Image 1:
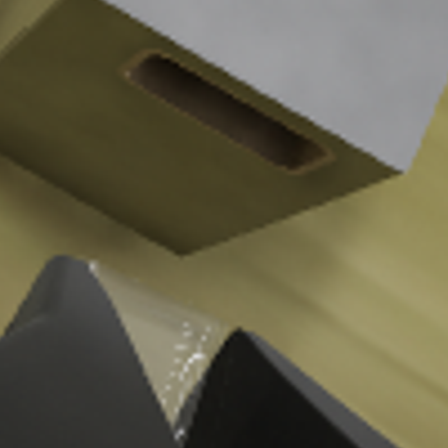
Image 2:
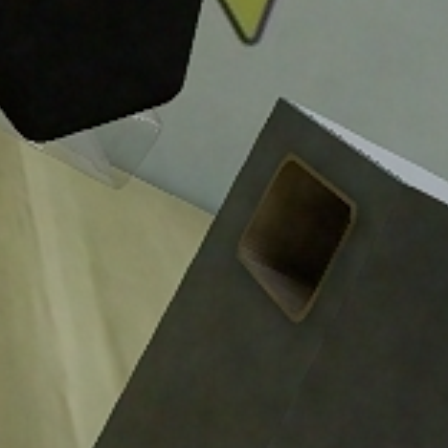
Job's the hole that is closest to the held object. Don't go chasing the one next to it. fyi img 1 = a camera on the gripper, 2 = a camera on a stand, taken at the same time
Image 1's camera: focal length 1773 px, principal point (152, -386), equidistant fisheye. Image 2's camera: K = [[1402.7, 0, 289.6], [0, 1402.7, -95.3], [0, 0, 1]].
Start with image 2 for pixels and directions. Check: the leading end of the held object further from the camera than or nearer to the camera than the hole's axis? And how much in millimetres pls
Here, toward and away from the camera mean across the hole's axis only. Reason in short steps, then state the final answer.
Image 2: leading end at (122, 125), hole at (293, 232)
Image 1: leading end at (142, 293), hole at (225, 114)
Let g be the gap along the axis, d the offset away from image 2's camera, and s the offset downward in image 2
s ≈ -2.1 mm
In image 2 it looks 18.9 mm out along the axis: 0.91 g + 0.42 d = 18.9
In image 1 it looks 0.6 mm across the axis (right is positive): -0.99 d - 0.1 s = 0.6
Solving: g = 21.0 mm, d = -0.4 mm
Final answer: Nearer, 0.4 mm

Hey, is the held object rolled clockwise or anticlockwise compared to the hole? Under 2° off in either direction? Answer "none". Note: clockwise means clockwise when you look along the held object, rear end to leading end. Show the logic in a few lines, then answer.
Across its leading end, its midline runs from (99, 158) to (145, 92)
Matched to the hole, that would run from (100, 160) to (143, 90)
So it's rolled about 8° clockwise
Final answer: Clockwise

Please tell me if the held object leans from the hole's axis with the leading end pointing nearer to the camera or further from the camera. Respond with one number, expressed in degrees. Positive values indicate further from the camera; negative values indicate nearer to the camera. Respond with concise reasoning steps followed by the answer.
If it were straight, the held object would be seen about 73° from end-on
It's seen about 66° from end-on
Its rear end leans 73 - 66 = 7° nearer to the camera, so its leading end points further from the camera
Final answer: 7
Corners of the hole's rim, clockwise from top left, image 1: (121, 76), (156, 50), (332, 152), (289, 172)
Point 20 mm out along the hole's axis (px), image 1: (139, 286)
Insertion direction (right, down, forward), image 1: [0.43, -0.72, 0.54]
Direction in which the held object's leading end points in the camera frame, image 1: [0.31, -0.75, 0.58]
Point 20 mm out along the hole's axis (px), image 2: (120, 148)
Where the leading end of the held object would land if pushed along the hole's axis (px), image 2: (303, 213)
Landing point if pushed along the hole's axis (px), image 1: (233, 110)

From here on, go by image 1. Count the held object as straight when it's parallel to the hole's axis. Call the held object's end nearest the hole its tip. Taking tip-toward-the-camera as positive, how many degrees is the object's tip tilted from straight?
-2 degrees
